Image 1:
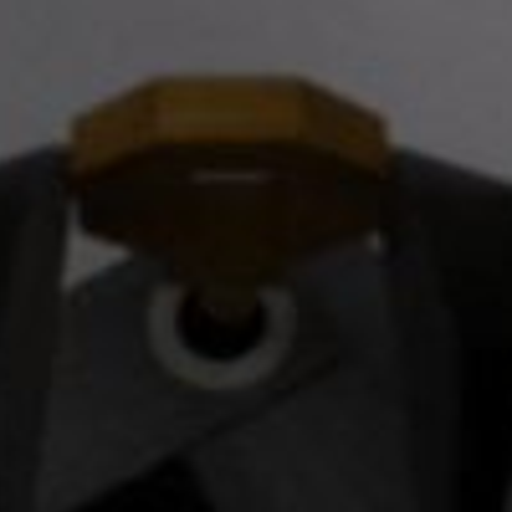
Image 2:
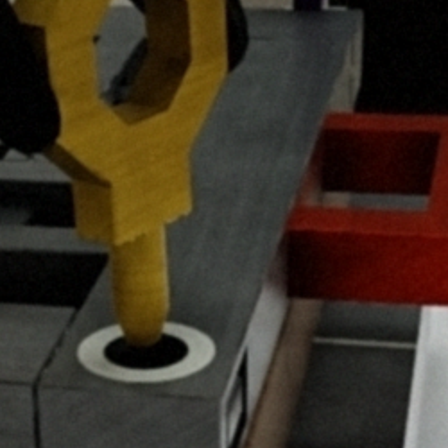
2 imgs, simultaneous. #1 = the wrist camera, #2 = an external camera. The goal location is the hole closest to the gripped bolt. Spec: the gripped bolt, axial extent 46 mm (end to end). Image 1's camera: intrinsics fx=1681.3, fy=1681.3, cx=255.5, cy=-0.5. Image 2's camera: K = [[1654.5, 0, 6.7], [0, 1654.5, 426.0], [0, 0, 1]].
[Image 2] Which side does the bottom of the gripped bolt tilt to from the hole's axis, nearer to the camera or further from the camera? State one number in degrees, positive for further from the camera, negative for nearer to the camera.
-1
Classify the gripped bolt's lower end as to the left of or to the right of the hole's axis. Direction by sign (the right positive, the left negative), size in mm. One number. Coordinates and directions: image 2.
0
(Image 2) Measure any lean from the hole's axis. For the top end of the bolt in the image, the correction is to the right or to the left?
right
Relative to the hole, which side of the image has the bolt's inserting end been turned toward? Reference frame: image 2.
Right
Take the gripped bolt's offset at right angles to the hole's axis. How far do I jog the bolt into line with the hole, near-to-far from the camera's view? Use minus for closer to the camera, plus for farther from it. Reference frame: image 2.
+1 mm
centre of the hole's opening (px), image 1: (221, 318)
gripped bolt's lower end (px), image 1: (229, 308)
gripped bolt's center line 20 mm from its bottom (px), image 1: (229, 233)
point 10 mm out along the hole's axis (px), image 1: (219, 279)
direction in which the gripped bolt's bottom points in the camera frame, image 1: [-0.01, 0.50, 0.86]
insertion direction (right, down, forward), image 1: [0.01, 0.54, 0.84]
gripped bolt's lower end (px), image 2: (143, 341)
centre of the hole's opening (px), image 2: (145, 350)
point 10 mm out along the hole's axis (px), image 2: (144, 266)
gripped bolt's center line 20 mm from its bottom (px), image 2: (130, 165)
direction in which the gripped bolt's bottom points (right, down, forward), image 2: [0.10, 0.88, 0.46]
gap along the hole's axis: 2 mm
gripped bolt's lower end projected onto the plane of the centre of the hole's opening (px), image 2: (143, 354)
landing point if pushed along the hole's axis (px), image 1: (229, 314)
